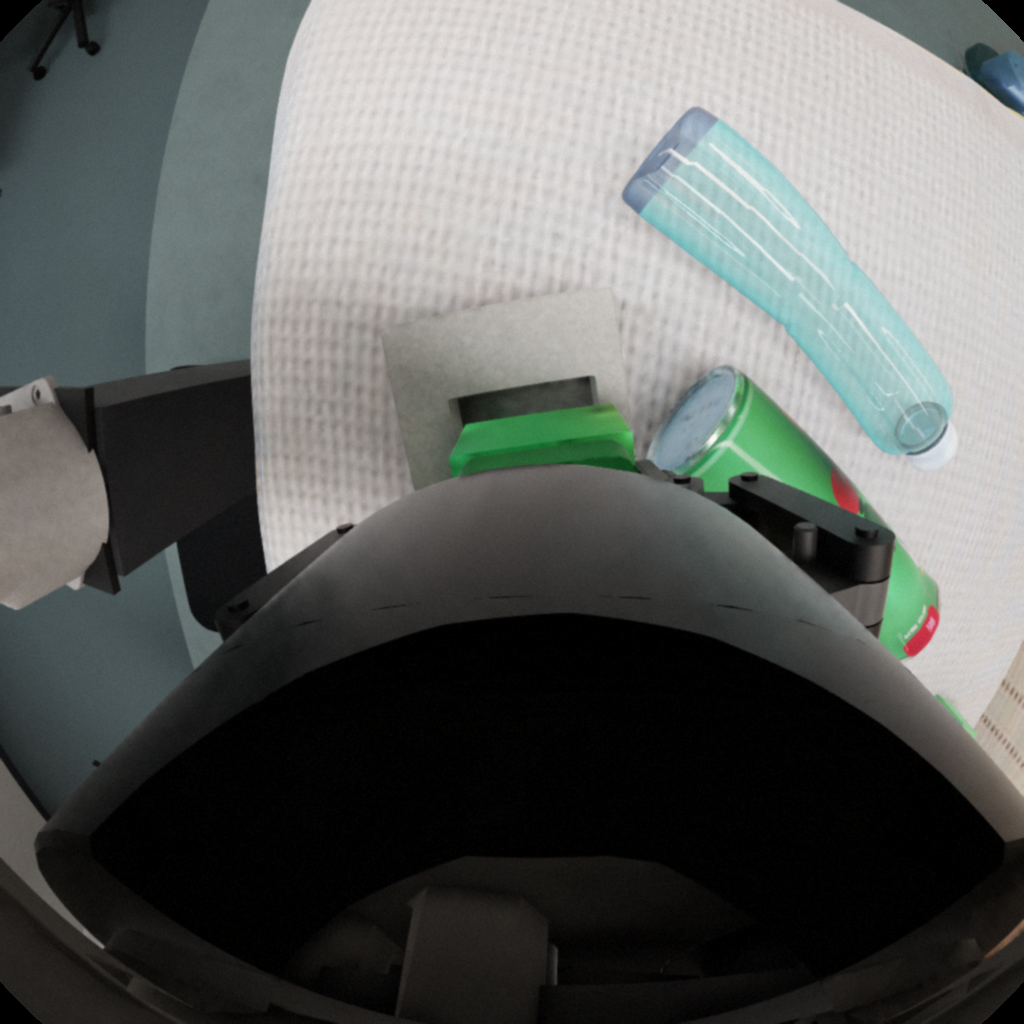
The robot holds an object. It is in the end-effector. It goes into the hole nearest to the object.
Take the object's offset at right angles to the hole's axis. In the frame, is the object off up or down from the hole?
down

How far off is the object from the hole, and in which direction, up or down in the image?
10 mm down

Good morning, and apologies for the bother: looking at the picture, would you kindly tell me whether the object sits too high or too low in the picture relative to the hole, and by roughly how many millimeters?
Too low, by 10 mm

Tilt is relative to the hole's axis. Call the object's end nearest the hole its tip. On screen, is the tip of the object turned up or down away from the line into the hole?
up

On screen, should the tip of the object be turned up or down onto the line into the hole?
down

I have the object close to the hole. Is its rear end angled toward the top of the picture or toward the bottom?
Bottom

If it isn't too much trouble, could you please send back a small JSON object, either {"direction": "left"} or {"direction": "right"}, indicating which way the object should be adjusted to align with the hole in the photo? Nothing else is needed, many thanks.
{"direction": "left"}

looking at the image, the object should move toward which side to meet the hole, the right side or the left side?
the left side
